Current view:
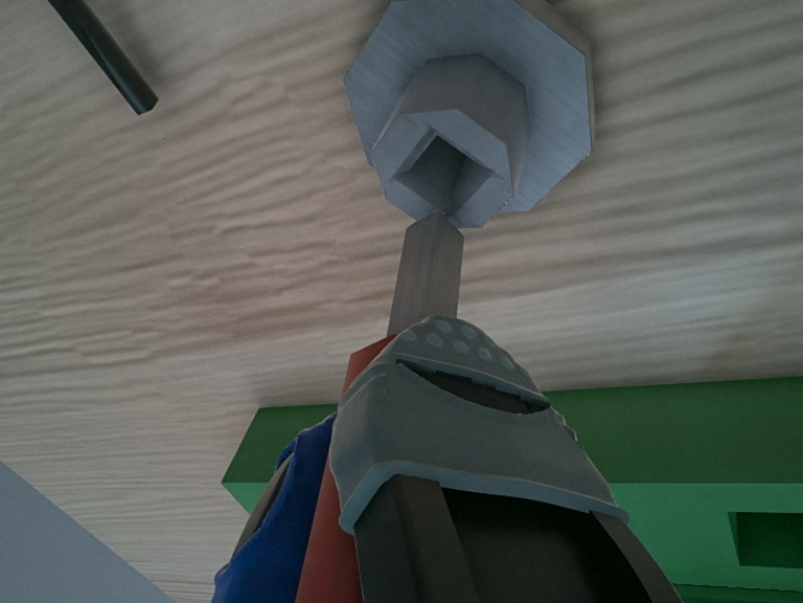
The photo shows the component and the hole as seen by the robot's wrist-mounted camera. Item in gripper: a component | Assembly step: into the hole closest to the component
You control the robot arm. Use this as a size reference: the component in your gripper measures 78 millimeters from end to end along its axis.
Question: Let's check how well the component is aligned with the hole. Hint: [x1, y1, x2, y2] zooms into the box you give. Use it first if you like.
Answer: [230, 50, 510, 330]
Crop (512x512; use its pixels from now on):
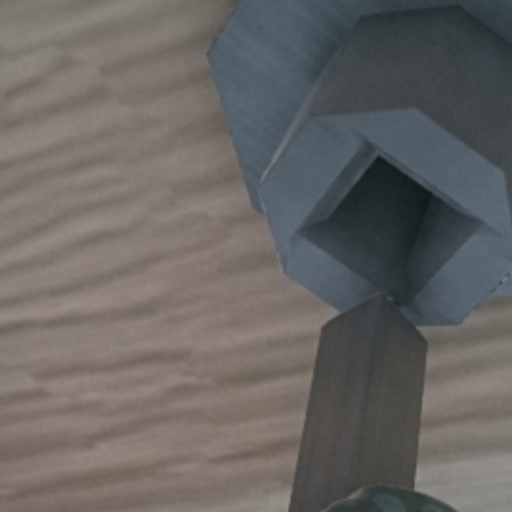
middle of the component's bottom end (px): [376, 322]
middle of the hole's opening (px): [387, 226]
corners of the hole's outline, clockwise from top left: [368, 146], [475, 222], [403, 300], [302, 231]
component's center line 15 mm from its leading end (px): [361, 429]
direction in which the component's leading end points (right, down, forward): [0.12, -0.71, 0.69]
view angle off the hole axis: 36°
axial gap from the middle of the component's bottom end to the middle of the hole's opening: 0.0033 m
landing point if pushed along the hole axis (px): [383, 302]
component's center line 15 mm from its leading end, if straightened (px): [337, 424]
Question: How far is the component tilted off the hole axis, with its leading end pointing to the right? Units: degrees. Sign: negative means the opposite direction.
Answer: -8
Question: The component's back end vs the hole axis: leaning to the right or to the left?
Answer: right
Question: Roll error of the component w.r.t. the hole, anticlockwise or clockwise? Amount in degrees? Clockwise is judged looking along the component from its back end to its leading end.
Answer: 19° clockwise
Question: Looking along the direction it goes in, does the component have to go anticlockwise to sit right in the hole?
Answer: Yes
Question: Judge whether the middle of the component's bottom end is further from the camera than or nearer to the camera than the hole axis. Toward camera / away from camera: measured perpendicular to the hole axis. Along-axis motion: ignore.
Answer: further
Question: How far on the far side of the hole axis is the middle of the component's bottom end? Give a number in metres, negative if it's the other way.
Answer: 0.0086
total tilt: 8°
